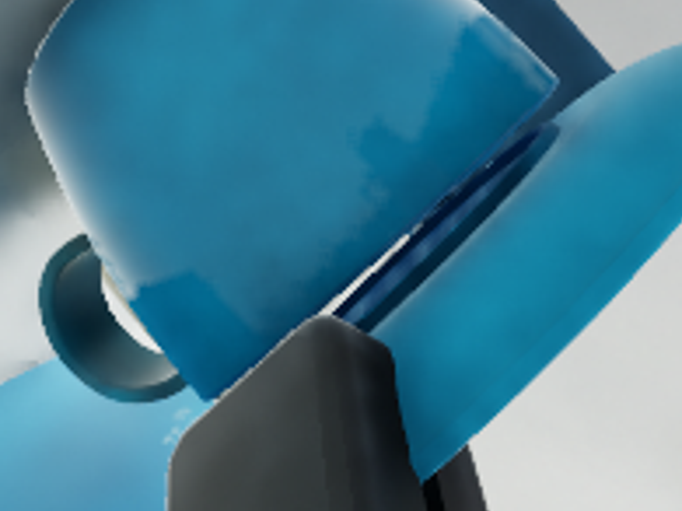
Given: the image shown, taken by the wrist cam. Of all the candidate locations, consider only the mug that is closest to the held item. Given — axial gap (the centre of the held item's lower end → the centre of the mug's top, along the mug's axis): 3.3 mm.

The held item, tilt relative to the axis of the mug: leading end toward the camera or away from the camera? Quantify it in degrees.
1° away
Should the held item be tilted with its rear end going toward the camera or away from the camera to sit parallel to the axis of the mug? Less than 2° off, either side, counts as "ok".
ok
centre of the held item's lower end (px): (392, 266)
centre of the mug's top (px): (381, 241)
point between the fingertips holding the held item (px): (309, 398)
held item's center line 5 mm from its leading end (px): (419, 294)
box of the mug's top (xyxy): [204, 81, 561, 404]
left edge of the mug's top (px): (209, 397)
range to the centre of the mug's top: 10.6 cm
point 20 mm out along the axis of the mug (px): (486, 357)
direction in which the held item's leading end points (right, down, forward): [-0.69, -0.72, -0.02]
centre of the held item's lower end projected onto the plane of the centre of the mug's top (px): (375, 247)
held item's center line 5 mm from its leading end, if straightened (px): (418, 295)
